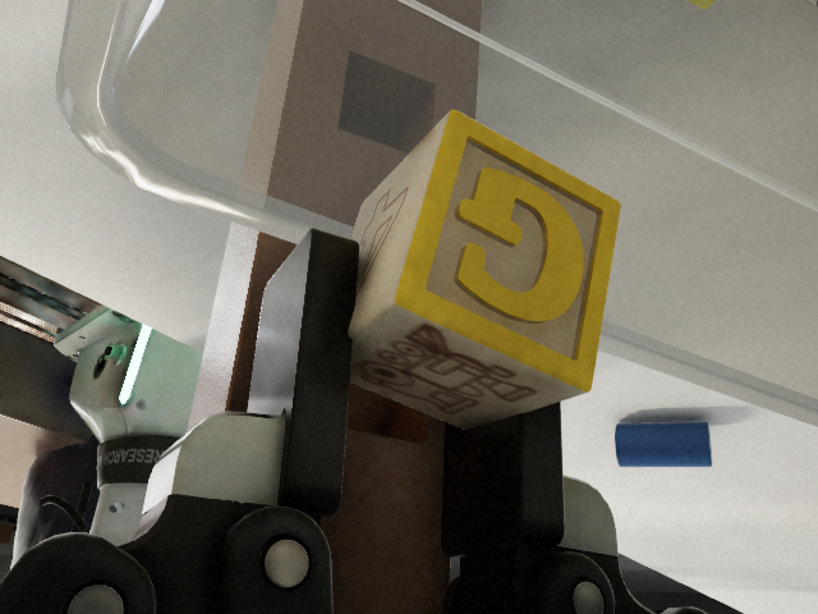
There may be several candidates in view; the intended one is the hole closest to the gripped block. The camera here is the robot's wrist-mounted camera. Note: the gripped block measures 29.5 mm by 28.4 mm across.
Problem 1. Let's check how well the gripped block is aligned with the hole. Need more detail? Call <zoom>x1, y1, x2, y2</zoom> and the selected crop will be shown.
<zoom>130, 70, 590, 530</zoom>
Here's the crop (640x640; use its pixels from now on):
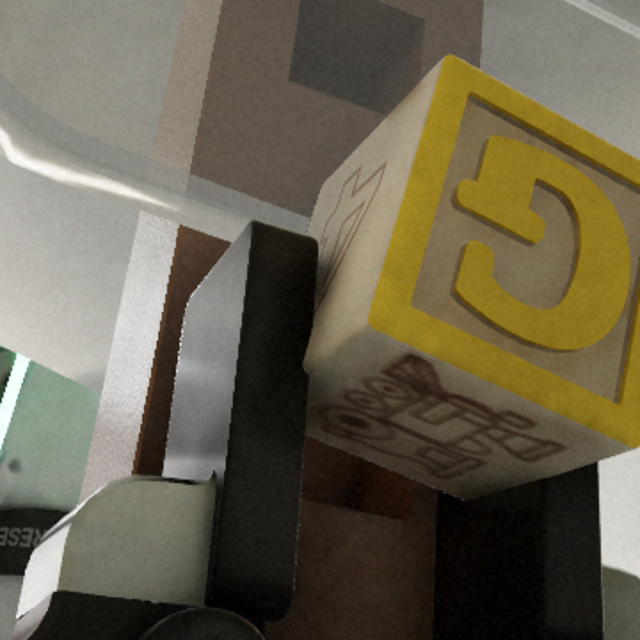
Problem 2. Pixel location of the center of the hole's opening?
(320, 387)
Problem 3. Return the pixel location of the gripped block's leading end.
(395, 342)
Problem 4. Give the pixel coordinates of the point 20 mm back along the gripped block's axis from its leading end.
(485, 284)
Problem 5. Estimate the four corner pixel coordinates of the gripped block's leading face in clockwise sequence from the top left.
(321, 182), (522, 283), (471, 506), (243, 411)
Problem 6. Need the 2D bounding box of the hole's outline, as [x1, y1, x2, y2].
[193, 255, 428, 523]
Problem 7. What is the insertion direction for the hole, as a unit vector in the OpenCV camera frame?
[-0.42, 0.36, 0.83]
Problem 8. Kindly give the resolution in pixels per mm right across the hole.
7.3
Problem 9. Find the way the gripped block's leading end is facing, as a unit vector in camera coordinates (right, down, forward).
[-0.44, 0.29, 0.85]
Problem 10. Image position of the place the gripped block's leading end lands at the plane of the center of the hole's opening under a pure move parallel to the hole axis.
(329, 396)
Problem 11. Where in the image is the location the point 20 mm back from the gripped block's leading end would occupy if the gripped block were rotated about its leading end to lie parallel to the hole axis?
(481, 270)
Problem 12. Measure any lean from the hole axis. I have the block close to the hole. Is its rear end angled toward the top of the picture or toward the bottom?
Bottom
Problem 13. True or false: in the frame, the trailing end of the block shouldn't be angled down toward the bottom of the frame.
True
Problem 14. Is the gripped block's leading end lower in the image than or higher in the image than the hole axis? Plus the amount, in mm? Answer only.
1 mm lower
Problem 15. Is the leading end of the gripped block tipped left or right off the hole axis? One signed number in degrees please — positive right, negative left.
-1
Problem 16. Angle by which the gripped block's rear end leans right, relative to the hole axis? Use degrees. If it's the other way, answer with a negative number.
1
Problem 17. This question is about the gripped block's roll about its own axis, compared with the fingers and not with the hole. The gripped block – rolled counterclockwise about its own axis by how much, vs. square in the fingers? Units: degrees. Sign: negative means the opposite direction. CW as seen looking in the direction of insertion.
-11
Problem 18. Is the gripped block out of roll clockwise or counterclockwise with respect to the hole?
Clockwise
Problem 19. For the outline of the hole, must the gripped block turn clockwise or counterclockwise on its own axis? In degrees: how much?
9° counterclockwise
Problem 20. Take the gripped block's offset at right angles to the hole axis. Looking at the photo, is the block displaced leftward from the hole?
No
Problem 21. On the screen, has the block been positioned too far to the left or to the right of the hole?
It has been positioned too far to the right.
